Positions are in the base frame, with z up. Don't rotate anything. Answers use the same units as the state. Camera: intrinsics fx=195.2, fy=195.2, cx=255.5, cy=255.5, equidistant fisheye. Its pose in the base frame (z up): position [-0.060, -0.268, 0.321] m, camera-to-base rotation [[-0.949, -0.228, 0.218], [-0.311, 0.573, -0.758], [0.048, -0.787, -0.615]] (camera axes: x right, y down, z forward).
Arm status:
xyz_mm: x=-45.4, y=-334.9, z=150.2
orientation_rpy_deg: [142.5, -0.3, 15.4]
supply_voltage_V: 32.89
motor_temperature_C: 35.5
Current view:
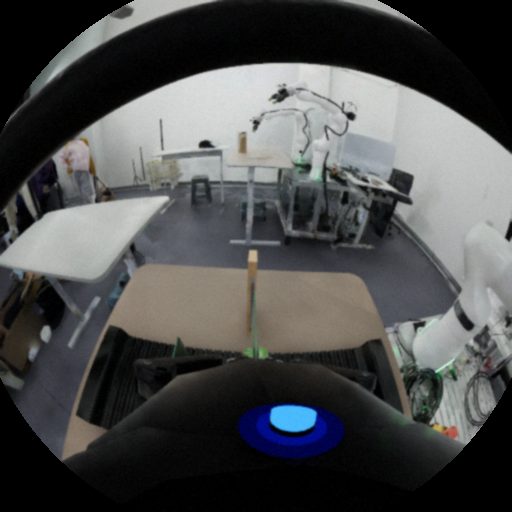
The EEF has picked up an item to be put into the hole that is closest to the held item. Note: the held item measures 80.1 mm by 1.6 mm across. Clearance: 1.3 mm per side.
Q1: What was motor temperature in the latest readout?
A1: 35.5 C
